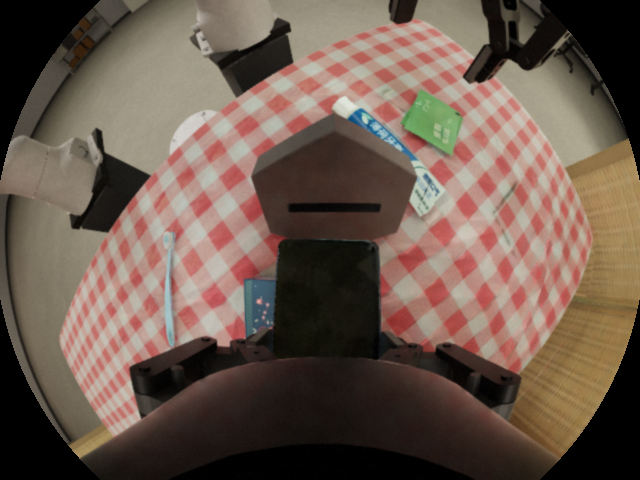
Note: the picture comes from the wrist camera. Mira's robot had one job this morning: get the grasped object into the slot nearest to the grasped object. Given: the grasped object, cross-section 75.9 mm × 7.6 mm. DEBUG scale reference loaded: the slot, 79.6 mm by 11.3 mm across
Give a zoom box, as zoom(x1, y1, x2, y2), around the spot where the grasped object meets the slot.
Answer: zoom(190, 170, 410, 390)
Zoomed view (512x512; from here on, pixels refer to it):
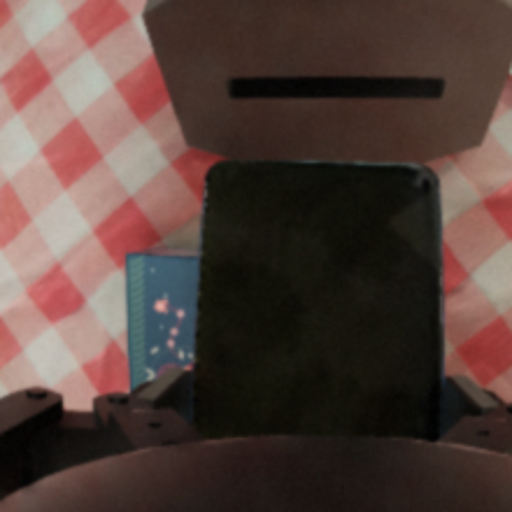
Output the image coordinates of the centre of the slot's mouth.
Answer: (336, 87)
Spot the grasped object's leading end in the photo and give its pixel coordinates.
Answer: (321, 163)
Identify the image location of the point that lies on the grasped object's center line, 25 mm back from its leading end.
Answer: (320, 238)
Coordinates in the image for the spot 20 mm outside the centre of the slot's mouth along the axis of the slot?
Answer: (336, 131)
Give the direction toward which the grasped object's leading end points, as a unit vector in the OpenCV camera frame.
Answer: [0.03, -0.93, 0.37]
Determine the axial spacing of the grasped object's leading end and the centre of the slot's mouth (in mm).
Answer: 33
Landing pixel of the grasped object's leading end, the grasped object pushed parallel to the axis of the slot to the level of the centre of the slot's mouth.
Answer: (322, 88)
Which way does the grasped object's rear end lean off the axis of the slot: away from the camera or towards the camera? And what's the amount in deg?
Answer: 12° away
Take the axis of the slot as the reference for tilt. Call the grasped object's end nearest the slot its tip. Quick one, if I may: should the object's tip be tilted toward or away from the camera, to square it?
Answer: Away
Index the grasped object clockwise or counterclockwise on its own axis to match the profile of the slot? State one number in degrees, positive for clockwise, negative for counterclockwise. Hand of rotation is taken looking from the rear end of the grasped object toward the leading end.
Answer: -1
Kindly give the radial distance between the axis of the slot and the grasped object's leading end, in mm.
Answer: 5
